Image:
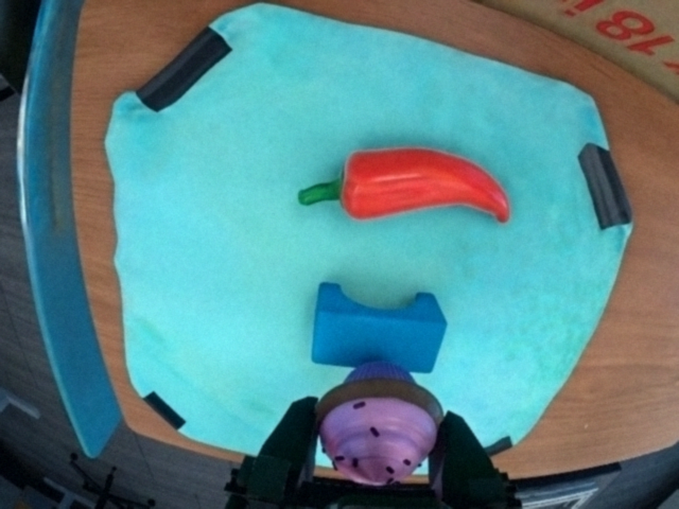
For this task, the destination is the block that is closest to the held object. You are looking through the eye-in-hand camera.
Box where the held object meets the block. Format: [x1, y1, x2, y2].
[200, 209, 500, 509]
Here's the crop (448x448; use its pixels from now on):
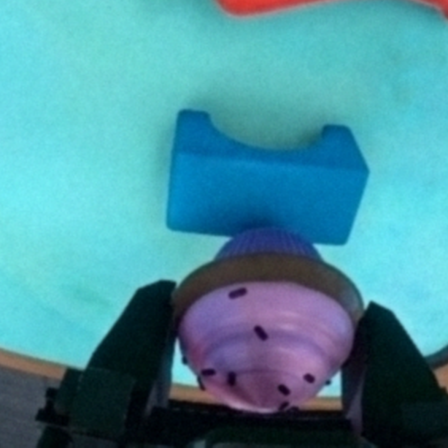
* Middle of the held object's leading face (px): [268, 263]
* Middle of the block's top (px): [267, 205]
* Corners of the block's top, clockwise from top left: [175, 153], [371, 172], [346, 248], [168, 233]
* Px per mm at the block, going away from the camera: 2.6
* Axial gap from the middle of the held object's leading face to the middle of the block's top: 10 mm
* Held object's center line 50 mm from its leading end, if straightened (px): [279, 405]

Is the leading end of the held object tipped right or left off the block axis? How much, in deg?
Right, 4°

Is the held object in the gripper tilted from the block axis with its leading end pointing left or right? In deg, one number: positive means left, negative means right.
-4

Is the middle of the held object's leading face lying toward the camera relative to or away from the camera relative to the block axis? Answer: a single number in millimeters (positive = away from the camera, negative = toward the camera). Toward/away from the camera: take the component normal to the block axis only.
15

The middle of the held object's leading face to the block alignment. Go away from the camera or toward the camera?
Toward
